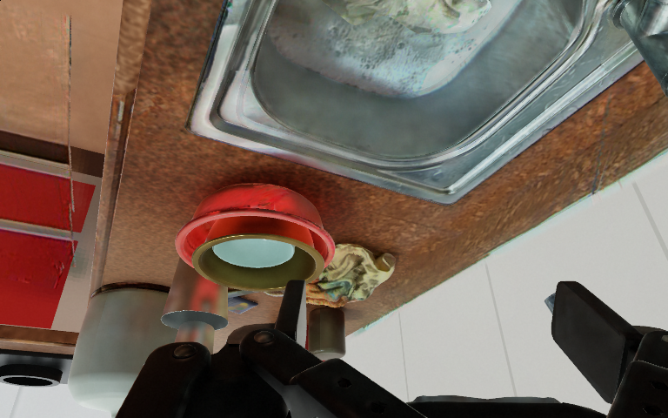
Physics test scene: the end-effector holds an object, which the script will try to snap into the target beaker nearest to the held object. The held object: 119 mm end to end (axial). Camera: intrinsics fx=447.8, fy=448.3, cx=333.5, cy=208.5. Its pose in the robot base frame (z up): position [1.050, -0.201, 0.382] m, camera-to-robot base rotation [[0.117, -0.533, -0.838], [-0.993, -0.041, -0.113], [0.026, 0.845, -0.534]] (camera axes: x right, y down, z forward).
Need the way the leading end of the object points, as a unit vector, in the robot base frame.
[-0.13, -0.03, -0.99]

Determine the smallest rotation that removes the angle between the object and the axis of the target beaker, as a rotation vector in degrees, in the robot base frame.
[2, -8, 0]

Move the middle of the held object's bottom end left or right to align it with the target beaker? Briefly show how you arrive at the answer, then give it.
Leading end at (197, 327), target beaker at (195, 321)
Gap along the axis ≈ 10.3 mm
Pushed straight in, it lands at (198, 321)
Its miss has a component of 3.2 px right
Scale that way ≈ 0.6 px/mm
Offset = 3.2 / 0.6 = 5.3 mm
=> left

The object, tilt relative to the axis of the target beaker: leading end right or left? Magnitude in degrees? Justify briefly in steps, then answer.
Leading end at (197, 327)
20 mm back along its center line: (195, 338)
If it were straight, that would be at (195, 339)
The difference has a component of 0.6 px left
At about 0.62 px/mm, that's 0.6 / 0.62 = 1.0 mm
Its back end leans asin(1.0 / 20) = 3° that way, so its leading end points right
=> right, 3 degrees

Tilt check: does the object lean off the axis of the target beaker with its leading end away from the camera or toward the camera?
away

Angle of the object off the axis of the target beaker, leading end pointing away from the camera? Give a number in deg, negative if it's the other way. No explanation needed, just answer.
7

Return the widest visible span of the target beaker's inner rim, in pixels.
66 px

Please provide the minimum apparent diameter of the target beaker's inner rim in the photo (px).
20 px

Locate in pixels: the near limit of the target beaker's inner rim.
(196, 311)

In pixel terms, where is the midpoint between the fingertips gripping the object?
(203, 391)
